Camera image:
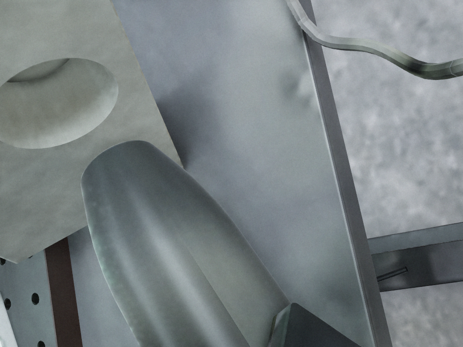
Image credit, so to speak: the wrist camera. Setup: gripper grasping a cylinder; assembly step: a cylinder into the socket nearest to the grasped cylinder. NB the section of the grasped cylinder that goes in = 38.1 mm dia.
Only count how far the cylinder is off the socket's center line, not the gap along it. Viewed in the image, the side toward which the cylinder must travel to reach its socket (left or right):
Left
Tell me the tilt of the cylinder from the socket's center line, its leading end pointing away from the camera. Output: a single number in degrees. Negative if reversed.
1
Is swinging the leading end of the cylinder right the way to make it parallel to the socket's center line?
Yes
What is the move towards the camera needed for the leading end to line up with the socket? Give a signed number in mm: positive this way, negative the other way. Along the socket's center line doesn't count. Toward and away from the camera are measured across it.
11.2
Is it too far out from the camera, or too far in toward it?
Too far out from the camera, 11.2 mm.
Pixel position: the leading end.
(117, 165)
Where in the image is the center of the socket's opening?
(57, 107)
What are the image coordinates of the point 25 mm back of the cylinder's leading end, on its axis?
(157, 229)
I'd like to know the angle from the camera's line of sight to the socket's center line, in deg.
52
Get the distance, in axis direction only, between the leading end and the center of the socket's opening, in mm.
20.3
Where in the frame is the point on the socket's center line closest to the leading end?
(82, 160)
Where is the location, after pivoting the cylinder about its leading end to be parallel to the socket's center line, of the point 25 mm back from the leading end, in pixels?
(152, 232)
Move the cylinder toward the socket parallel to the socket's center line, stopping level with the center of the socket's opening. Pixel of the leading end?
(91, 116)
